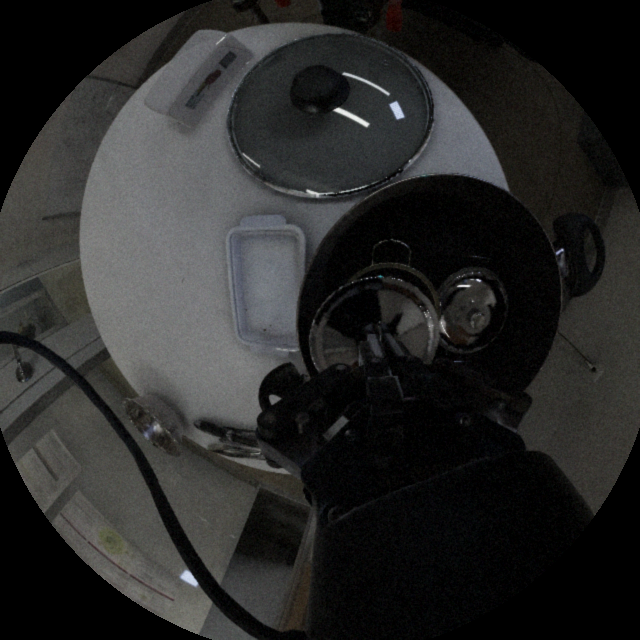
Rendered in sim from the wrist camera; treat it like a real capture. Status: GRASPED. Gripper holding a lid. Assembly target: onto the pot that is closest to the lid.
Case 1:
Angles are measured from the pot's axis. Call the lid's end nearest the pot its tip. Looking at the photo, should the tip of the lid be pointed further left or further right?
It should be pointed further right.

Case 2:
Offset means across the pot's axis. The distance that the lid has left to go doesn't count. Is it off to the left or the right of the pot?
left

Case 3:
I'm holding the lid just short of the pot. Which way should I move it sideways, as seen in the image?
Right.

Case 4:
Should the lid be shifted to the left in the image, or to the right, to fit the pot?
It should be shifted to the right.

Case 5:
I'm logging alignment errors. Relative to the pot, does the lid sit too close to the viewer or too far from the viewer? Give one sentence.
It sits too far from the viewer.

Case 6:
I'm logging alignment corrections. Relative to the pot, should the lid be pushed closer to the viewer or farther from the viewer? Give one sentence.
It should be pushed closer to the viewer.
